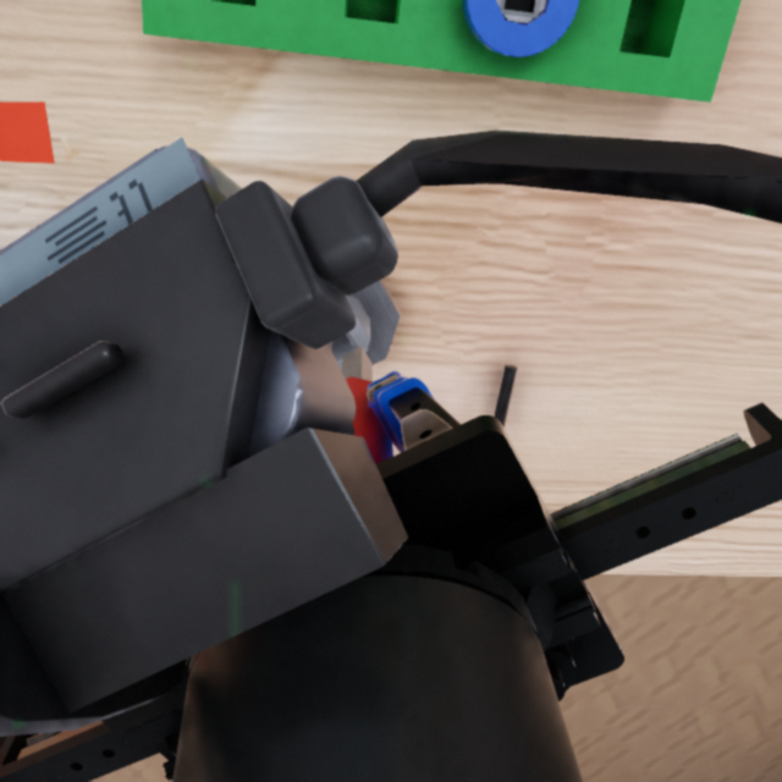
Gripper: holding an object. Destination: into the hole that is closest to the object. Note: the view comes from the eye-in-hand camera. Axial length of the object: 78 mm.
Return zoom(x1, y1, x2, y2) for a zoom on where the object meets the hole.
zoom(300, 300, 440, 440)
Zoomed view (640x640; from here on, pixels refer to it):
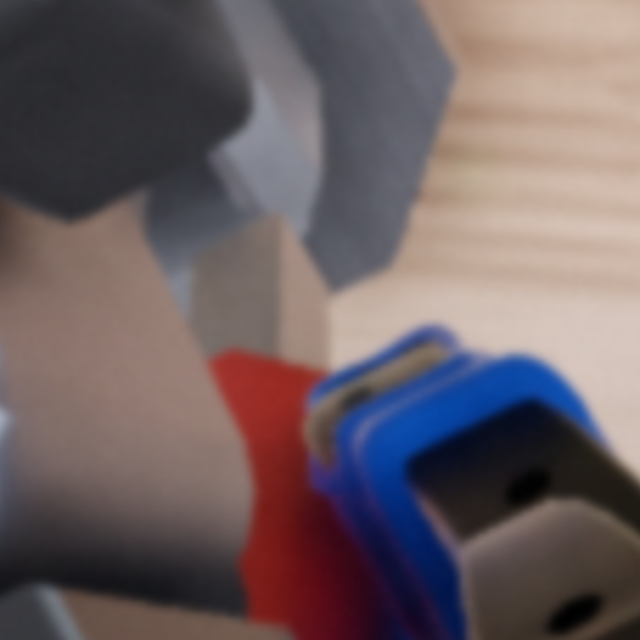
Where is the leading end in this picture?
(261,262)
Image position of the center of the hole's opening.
(160,196)
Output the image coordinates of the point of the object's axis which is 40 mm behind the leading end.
(253,527)
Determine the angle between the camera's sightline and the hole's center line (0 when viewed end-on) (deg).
24°
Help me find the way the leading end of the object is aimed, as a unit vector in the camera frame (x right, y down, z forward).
[-0.03, -0.46, 0.89]
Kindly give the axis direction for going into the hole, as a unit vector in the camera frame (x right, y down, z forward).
[-0.03, -0.46, 0.89]
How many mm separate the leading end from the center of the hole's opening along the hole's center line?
19 mm
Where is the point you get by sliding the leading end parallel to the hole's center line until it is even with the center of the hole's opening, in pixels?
(263,164)
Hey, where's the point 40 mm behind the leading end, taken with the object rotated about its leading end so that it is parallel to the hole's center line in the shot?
(253,526)
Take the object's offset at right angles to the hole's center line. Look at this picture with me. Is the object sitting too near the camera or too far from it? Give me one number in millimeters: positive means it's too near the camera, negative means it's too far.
+3 mm
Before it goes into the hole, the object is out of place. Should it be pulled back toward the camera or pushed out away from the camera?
Pushed out
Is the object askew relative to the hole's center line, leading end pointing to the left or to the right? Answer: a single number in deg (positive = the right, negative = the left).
0
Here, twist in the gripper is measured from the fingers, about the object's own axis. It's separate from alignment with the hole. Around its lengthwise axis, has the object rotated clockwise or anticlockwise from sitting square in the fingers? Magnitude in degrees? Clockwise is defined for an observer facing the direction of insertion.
0°
